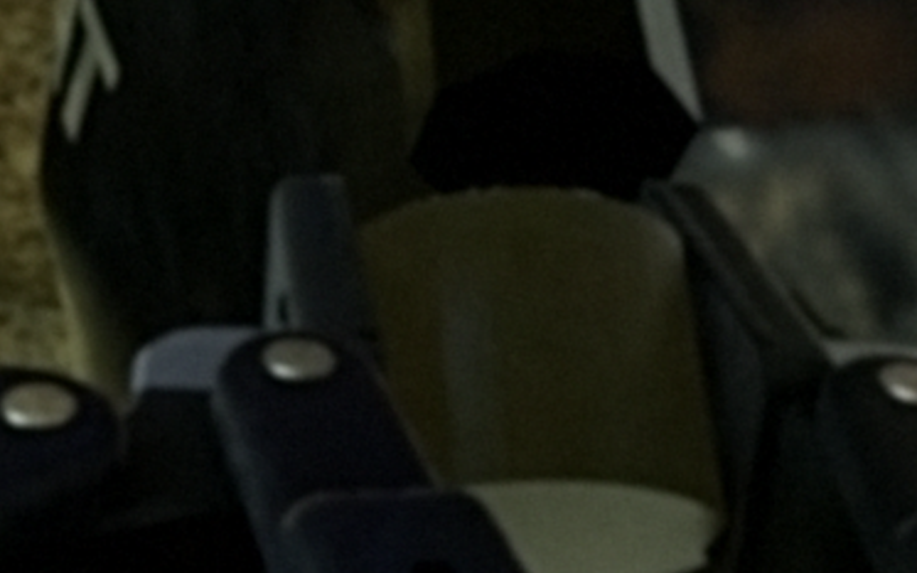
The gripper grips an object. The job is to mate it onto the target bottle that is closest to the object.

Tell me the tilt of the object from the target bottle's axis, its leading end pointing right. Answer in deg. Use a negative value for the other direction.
1
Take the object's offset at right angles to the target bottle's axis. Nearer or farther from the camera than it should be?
farther
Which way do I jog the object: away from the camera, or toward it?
toward
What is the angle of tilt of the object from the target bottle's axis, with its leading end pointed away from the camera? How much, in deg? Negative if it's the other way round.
-9
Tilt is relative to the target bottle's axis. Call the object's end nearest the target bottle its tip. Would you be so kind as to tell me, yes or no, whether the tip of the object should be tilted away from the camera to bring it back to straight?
Yes
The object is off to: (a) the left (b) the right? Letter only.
a
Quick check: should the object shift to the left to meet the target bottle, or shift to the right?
It should shift to the right.
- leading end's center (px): (501, 265)
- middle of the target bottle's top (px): (552, 144)
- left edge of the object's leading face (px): (328, 278)
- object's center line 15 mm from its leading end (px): (517, 422)
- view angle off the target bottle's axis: 52°
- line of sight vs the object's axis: 65°
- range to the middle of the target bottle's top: 16.1 cm
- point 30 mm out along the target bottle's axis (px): (598, 435)
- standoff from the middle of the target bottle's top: 9.3 mm
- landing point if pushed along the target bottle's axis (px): (491, 184)
